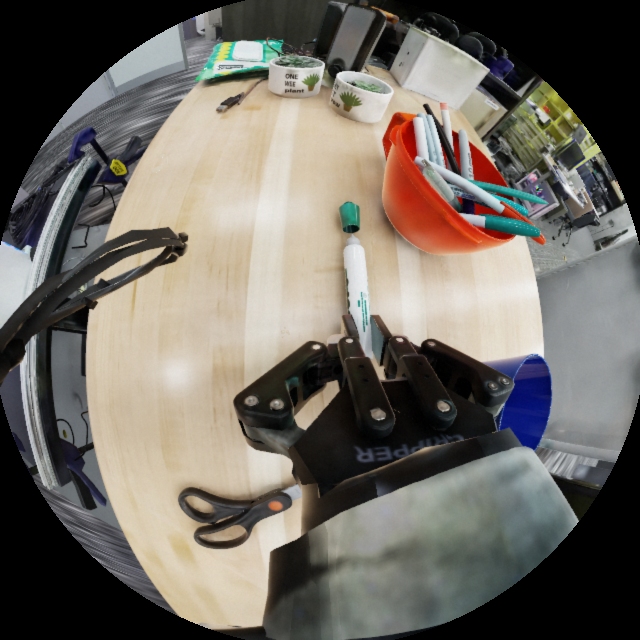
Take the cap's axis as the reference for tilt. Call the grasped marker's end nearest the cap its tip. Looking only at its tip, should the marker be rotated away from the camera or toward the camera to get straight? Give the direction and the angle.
Toward the camera, 4.8°
